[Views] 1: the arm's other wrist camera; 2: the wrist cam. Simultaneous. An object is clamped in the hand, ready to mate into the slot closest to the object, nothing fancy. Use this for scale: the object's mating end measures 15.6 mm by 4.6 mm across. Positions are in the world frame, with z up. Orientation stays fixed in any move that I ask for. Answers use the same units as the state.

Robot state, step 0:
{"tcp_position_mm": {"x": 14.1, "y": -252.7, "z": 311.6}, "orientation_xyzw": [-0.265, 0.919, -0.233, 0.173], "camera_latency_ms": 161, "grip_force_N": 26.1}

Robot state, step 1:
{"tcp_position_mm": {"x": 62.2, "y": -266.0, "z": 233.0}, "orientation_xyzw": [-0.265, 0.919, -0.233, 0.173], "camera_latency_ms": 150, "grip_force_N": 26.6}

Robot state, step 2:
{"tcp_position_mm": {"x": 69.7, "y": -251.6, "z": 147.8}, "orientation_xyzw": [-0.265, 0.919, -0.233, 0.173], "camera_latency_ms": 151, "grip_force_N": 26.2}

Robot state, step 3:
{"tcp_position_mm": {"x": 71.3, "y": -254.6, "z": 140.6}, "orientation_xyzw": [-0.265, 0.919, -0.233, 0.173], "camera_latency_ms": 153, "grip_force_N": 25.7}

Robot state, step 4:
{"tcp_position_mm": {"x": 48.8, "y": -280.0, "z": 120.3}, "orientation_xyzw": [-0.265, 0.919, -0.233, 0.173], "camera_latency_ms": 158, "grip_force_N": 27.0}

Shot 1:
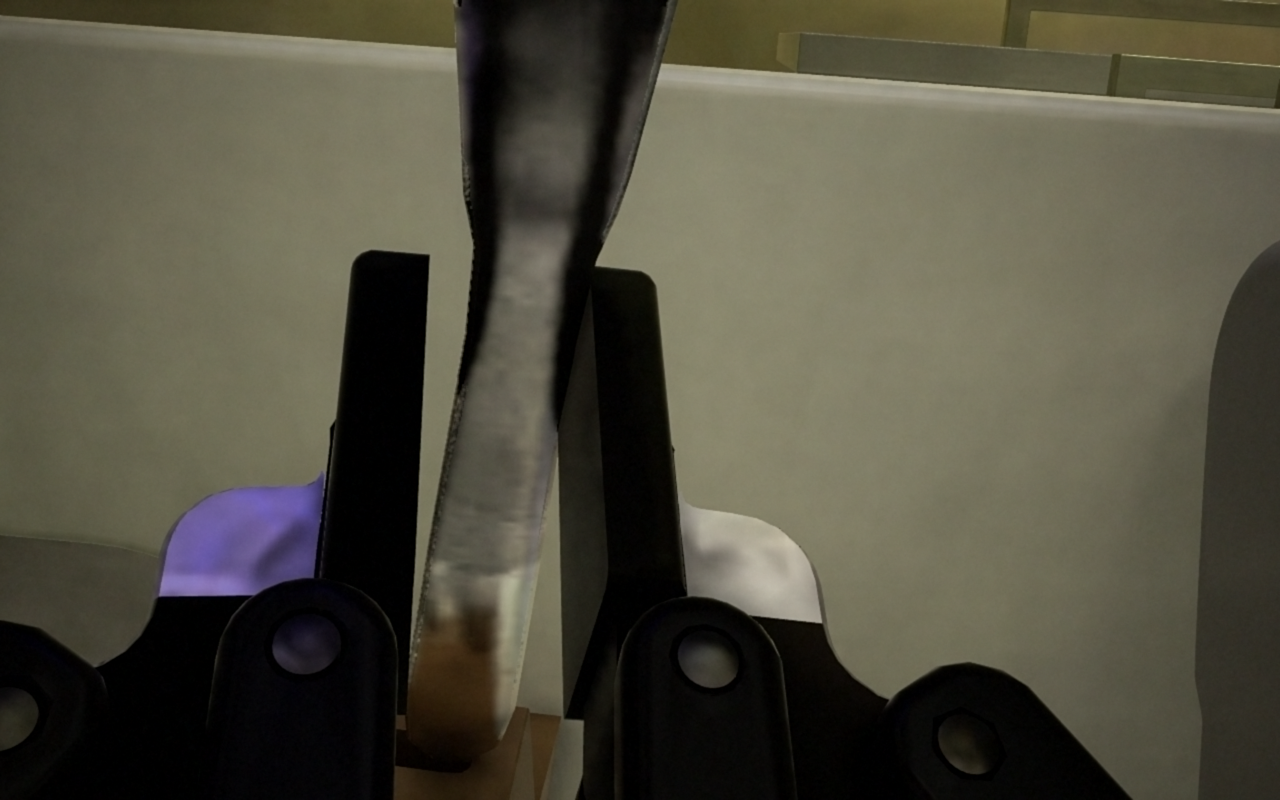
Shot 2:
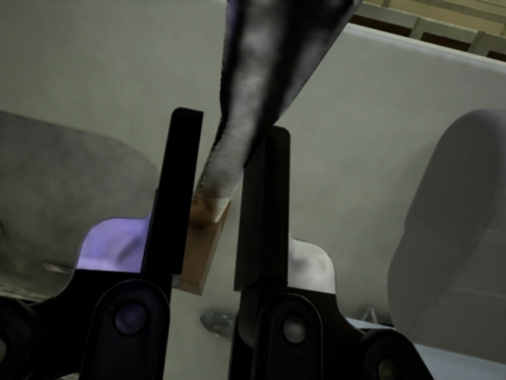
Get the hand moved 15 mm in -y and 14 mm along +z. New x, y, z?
{"x": 48.8, "y": -295.0, "z": 134.3}
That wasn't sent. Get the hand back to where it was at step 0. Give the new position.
{"x": 14.1, "y": -252.7, "z": 311.6}
